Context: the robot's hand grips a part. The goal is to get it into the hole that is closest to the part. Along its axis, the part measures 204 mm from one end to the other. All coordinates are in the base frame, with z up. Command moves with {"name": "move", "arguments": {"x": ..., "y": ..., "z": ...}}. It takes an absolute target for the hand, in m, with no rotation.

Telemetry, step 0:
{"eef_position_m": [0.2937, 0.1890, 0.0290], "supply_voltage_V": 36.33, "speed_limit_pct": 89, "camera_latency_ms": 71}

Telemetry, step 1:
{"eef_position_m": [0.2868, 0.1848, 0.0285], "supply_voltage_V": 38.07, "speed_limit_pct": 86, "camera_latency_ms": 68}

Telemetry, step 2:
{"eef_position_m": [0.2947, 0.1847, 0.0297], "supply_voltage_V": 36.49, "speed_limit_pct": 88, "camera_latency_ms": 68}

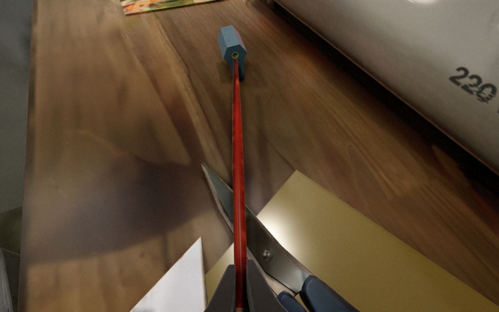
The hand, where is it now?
[0.2947, 0.1847, 0.0297]
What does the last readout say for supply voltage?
36.49 V
